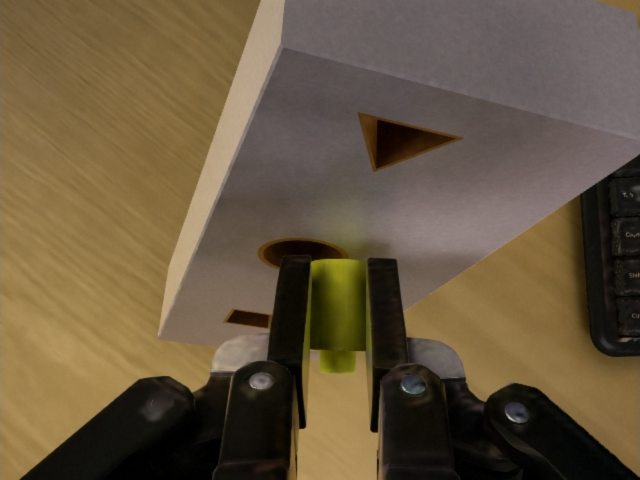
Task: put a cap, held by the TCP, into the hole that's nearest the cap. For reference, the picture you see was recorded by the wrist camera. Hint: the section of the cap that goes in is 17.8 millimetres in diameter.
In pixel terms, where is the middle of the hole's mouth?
(303, 257)

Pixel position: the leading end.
(339, 263)

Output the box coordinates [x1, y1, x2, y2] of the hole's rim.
[263, 240, 343, 271]

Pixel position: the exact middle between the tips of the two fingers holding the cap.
(338, 286)

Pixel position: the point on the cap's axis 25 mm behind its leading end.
(338, 361)

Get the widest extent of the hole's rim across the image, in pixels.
81 px

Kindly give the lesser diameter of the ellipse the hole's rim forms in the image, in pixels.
31 px

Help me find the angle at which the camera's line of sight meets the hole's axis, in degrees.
67.3°

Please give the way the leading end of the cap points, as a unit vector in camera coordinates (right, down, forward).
[0.02, -0.98, 0.17]

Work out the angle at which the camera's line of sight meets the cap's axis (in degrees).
81.9°

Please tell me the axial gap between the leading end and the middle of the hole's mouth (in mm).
4.3 mm

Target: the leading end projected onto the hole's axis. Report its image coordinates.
(302, 271)

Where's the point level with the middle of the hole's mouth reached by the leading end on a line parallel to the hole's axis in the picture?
(340, 247)

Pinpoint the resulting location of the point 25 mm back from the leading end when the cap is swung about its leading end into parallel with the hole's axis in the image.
(335, 358)

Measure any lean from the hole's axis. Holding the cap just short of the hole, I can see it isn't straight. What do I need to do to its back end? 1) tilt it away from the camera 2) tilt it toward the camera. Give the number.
2

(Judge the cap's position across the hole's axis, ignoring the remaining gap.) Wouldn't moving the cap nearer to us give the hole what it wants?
No

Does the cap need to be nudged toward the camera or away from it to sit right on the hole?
Away from it
